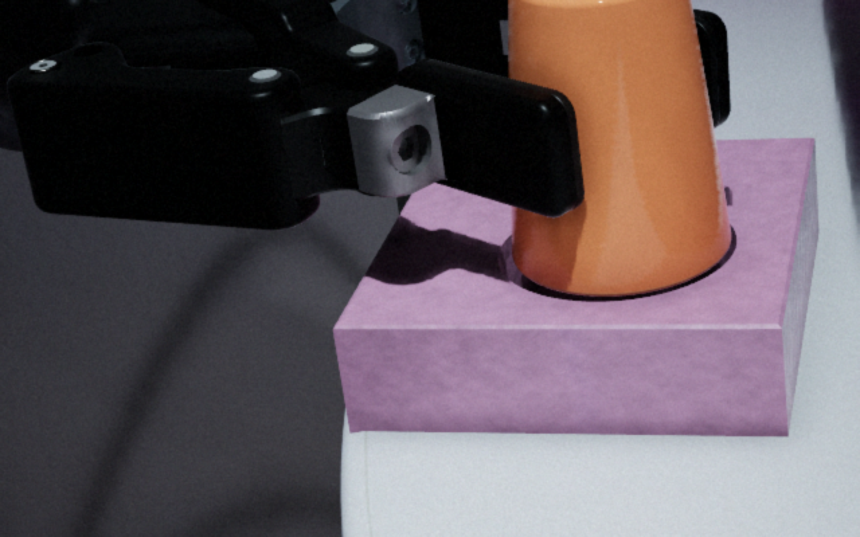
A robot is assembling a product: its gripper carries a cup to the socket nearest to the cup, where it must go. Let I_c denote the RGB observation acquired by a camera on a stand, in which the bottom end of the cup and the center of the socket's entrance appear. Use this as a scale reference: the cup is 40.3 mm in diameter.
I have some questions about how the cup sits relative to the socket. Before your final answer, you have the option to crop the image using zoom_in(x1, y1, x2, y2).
zoom_in(420, 0, 860, 440)
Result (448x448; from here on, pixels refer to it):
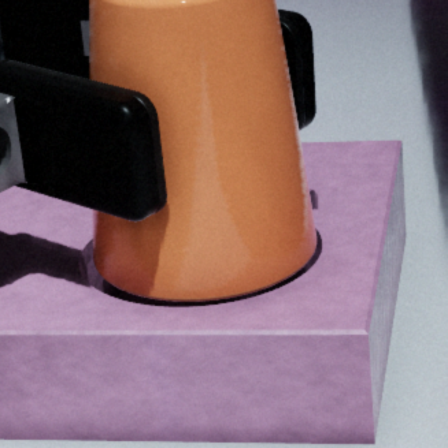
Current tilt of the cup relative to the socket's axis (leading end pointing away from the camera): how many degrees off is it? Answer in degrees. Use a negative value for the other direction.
1
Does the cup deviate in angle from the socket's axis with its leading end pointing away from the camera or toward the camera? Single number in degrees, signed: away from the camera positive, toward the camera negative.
1
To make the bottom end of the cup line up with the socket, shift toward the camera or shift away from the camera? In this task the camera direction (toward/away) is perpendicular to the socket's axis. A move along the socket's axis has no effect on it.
away
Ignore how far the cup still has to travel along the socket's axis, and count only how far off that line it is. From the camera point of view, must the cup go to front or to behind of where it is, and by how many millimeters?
To behind, 2.2 mm
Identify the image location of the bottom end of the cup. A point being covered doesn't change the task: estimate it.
(204, 249)
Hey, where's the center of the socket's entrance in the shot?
(199, 251)
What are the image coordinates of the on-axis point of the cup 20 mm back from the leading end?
(195, 149)
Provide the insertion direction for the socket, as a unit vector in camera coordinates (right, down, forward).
[0.12, 0.90, 0.43]
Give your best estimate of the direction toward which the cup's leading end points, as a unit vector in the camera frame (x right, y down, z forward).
[0.13, 0.88, 0.45]
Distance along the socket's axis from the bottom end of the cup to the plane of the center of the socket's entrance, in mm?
1.3 mm
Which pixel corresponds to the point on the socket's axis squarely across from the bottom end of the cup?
(199, 245)
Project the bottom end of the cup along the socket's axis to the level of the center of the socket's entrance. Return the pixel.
(205, 256)
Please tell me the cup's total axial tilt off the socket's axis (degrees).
1
